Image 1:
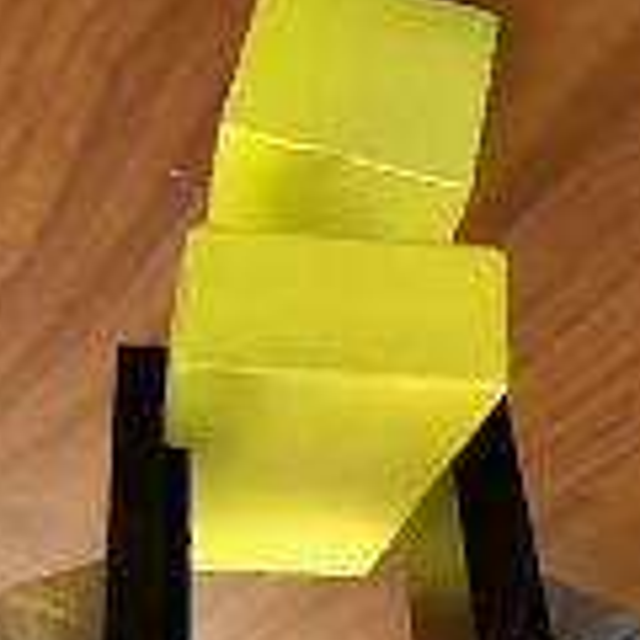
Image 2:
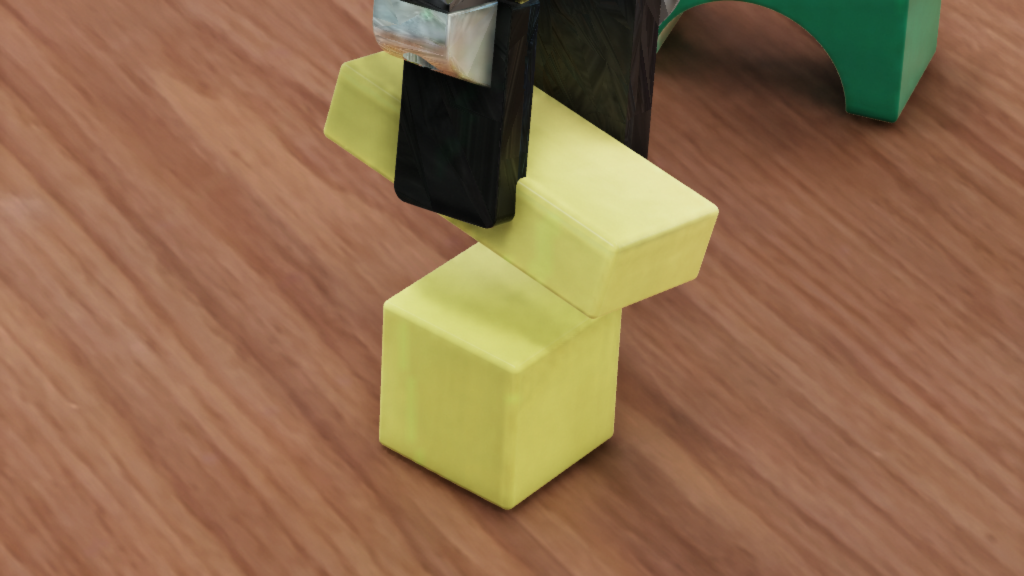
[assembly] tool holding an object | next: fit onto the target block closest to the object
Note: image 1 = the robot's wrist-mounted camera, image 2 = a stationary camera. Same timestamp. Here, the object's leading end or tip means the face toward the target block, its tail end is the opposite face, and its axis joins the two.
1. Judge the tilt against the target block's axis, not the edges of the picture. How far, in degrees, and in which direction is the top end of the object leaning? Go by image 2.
13.6° to the right
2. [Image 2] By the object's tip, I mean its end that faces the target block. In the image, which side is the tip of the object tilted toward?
Left
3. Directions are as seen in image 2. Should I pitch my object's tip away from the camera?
Yes.
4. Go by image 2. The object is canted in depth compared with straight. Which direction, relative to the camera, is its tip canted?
Toward the camera
